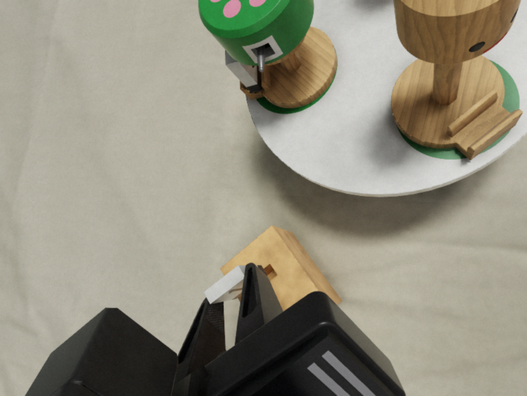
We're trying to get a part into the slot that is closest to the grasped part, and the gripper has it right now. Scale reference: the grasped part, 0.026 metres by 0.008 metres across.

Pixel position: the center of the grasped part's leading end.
[249, 281]

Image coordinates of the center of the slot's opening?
[258, 281]

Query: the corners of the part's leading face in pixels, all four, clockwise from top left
[231, 288], [262, 265], [268, 275], [237, 298]

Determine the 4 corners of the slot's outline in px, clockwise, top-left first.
[240, 287], [269, 263], [277, 274], [247, 298]

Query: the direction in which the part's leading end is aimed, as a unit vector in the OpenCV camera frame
[0.37, 0.16, 0.91]

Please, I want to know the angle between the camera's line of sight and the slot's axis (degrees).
24

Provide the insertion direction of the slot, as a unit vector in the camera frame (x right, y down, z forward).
[0.39, 0.20, 0.90]

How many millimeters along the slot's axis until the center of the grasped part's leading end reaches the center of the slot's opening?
21.9 mm

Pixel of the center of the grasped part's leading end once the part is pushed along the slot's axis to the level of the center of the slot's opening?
[263, 281]

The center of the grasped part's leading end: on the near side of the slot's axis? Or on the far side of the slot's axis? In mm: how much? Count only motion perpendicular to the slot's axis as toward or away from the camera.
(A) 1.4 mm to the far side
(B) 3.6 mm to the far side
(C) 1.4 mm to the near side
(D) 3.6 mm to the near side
D

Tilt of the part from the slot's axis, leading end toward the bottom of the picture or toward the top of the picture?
Up

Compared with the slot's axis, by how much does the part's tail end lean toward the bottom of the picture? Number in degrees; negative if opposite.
2
